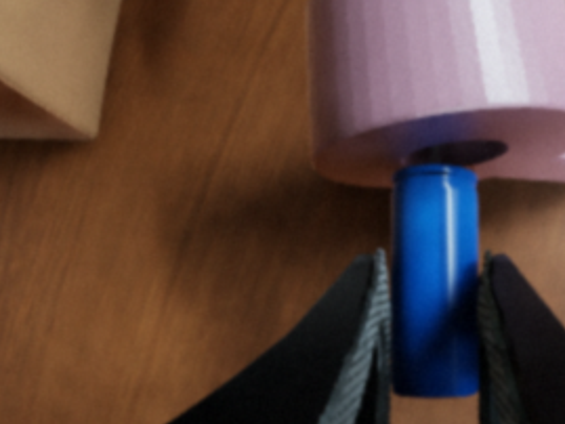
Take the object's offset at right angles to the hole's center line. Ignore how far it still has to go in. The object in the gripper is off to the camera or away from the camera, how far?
To the camera, 3 mm.

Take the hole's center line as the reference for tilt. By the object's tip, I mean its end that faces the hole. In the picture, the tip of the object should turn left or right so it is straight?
left

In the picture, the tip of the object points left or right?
right

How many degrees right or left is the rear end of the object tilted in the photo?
7° left.

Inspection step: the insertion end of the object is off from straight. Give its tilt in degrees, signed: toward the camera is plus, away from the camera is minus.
-5°

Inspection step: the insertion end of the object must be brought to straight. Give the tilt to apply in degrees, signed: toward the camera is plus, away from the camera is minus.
5°

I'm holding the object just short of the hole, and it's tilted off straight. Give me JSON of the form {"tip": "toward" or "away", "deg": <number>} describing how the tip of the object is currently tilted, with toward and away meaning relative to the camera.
{"tip": "away", "deg": 5}

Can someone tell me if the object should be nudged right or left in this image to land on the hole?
It should be nudged right.

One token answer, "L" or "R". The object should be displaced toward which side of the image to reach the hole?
R
